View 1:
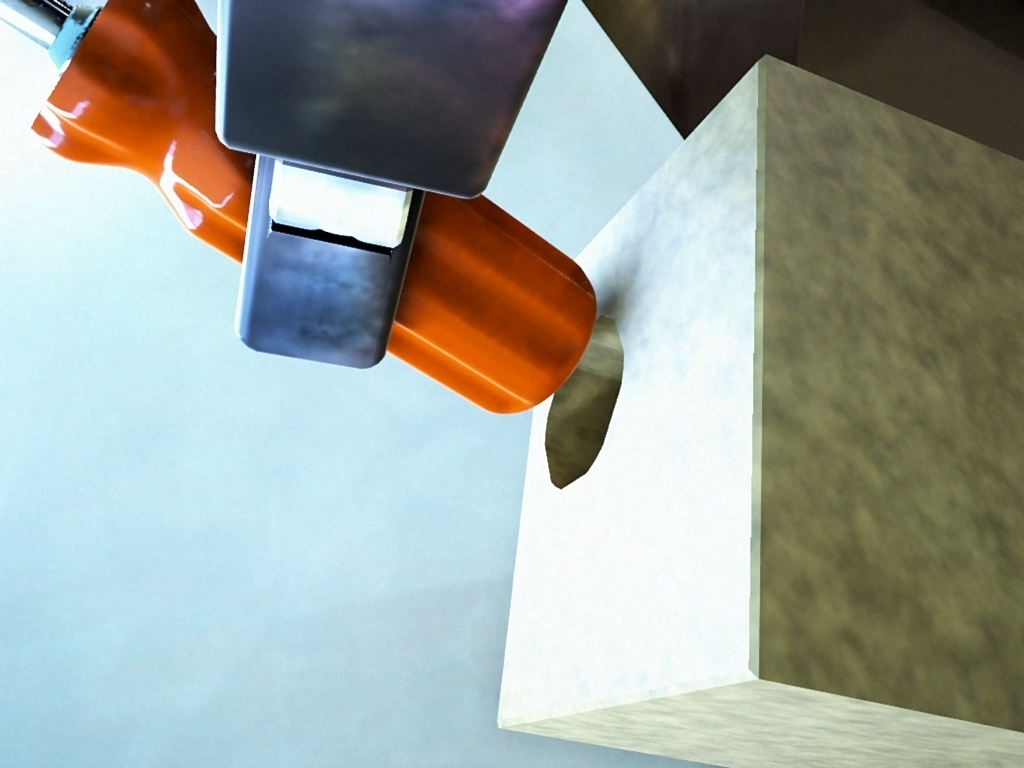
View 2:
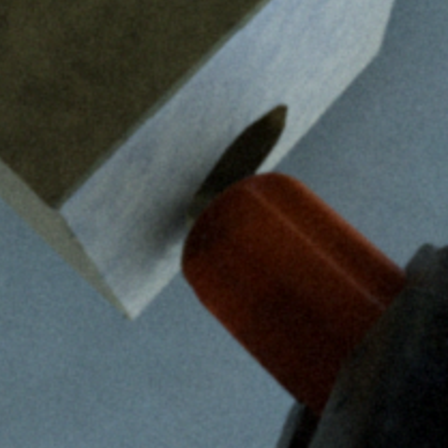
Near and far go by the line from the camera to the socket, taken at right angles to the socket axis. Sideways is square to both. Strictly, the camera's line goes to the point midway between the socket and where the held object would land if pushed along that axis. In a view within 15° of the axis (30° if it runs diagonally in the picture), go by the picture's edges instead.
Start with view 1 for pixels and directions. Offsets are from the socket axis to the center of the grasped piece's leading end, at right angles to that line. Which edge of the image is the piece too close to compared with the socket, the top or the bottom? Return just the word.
top
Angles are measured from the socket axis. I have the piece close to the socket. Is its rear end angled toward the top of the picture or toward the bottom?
Top
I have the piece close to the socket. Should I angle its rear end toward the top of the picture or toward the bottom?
Bottom
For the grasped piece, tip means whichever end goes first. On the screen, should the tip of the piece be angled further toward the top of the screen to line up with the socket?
Yes
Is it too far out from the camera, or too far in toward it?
Too far out from the camera, 5.7 mm.
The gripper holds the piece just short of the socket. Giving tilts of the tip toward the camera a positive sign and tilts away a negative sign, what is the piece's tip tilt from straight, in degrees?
-11°
